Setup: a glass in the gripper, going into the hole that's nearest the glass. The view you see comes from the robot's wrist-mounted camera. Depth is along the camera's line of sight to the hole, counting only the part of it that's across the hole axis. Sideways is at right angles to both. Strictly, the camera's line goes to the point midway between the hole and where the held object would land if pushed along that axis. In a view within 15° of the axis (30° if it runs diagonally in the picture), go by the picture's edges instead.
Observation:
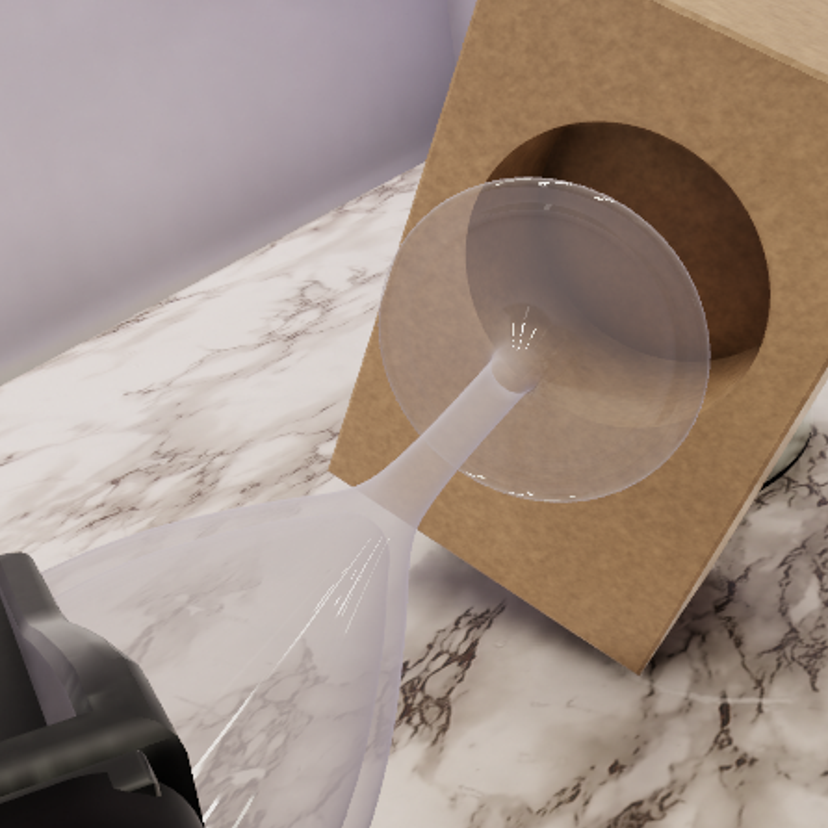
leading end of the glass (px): (538, 343)
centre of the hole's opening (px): (607, 282)
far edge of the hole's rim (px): (509, 367)
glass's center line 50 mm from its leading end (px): (450, 439)
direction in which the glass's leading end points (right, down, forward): [0.42, -0.38, 0.82]

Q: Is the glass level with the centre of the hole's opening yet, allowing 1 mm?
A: no
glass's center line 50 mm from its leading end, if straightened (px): (414, 451)
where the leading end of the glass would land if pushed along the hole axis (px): (599, 290)

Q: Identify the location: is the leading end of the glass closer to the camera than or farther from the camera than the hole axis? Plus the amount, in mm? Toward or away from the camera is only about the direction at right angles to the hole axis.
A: farther, 3.1 mm

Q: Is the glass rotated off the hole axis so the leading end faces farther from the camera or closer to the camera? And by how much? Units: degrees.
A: farther, 9°

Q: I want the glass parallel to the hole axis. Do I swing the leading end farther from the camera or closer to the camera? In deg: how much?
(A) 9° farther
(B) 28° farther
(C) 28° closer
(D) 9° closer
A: D
